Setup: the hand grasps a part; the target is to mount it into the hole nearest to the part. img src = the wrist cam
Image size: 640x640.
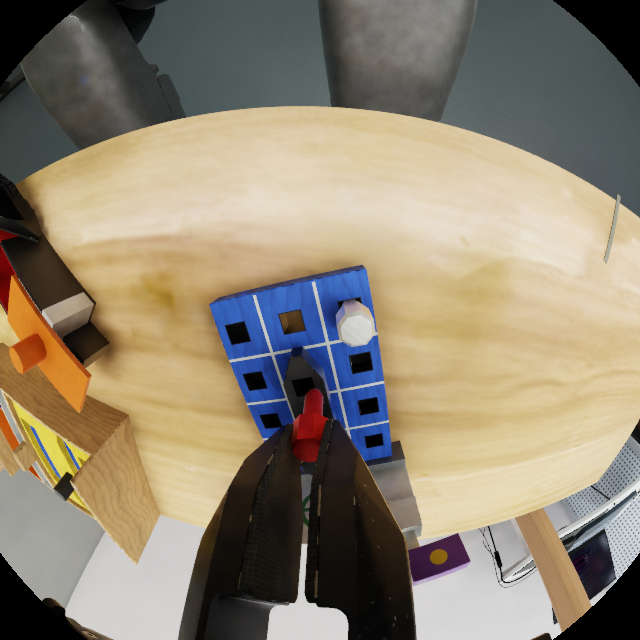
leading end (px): (314, 392)
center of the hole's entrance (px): (304, 387)
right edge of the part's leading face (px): (321, 392)
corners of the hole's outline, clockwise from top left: (291, 380), (311, 376), (316, 393), (296, 397)
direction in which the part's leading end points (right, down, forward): [0.04, -0.43, 0.90]
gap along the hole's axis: 2.9 mm
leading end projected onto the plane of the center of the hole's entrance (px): (314, 387)
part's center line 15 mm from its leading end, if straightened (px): (312, 419)

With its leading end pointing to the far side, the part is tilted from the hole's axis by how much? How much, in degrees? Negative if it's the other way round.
-6

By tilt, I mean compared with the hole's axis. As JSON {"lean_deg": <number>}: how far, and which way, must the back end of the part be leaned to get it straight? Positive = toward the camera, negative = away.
{"lean_deg": 6}

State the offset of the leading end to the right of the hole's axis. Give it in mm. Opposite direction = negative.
3.9
